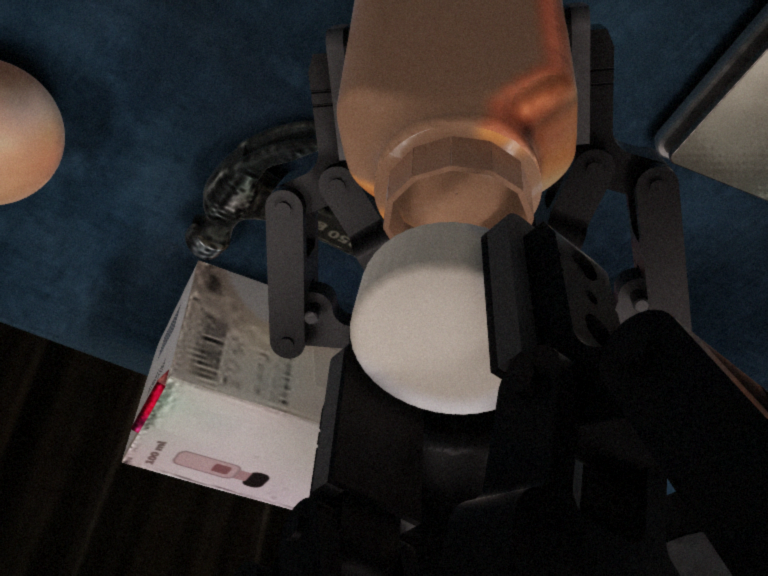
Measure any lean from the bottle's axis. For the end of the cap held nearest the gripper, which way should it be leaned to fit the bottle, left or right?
right

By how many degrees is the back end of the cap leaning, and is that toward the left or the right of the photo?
4°, toward the left.

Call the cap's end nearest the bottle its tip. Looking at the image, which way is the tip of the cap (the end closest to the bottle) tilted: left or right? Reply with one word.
right

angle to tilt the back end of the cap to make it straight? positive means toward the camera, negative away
-11°

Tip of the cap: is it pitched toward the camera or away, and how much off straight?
Away, 11°
